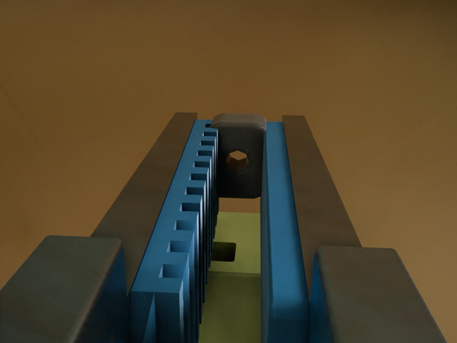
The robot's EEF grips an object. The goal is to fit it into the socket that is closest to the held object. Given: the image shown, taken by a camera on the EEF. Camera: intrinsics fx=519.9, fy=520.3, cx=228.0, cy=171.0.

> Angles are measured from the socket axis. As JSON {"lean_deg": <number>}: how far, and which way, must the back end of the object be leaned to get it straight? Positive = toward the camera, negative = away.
{"lean_deg": -5}

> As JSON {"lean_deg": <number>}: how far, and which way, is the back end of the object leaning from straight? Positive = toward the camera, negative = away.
{"lean_deg": 5}

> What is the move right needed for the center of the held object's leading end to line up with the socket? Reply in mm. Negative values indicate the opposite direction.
-5.2
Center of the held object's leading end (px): [237, 191]
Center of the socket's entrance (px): [204, 250]
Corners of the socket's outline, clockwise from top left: [178, 239], [236, 242], [234, 262], [170, 258]
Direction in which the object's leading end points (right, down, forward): [-0.02, 0.94, 0.35]
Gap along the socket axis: 10.7 mm
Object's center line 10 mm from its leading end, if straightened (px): [239, 131]
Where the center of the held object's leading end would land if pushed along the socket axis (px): [235, 250]
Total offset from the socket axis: 5.2 mm
